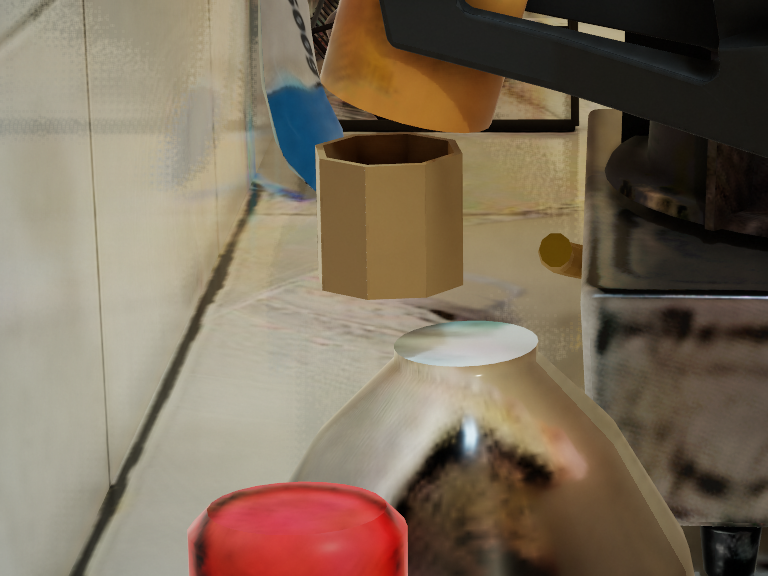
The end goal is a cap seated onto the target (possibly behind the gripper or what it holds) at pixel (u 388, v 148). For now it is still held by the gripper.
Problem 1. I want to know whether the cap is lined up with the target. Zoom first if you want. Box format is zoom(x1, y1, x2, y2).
zoom(230, 0, 550, 320)
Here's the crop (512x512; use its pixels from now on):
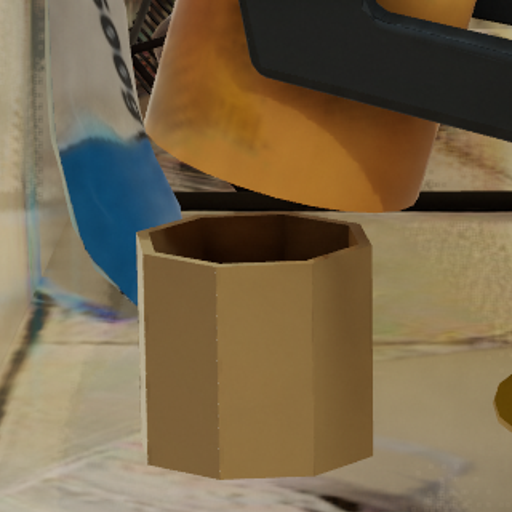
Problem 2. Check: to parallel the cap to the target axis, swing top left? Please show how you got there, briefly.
Leading end at [281, 159]
10 mm back along its center line: [304, 79]
If it were straight, that would be at [280, 75]
The difference has a component of 23.7 px right
At about 8.52 px/mm, that's 23.7 / 8.52 = 2.8 mm
Its top leans asin(2.8 / 10) = 16° that way, so its leading end points left
Answer: yes
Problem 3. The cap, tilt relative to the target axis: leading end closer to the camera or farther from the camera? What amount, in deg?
4 deg farther
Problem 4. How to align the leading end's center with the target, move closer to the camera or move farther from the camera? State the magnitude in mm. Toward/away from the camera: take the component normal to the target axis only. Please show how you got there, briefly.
Leading end at [281, 159], target at [253, 238]
Gap along the axis ≈ 7.6 mm
Pushed straight on, it lands at [282, 222]
Its miss has a component of 15.6 px farther from the camera
Scale that way ≈ 1.94 px/mm
Offset = 15.6 / 1.94 = 8.0 mm
Answer: 8.0 mm closer
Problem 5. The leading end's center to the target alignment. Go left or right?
left
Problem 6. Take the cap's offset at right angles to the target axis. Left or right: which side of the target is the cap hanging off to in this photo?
right
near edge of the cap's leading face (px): [279, 199]
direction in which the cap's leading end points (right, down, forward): [-0.26, 0.90, 0.34]
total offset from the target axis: 8.8 mm
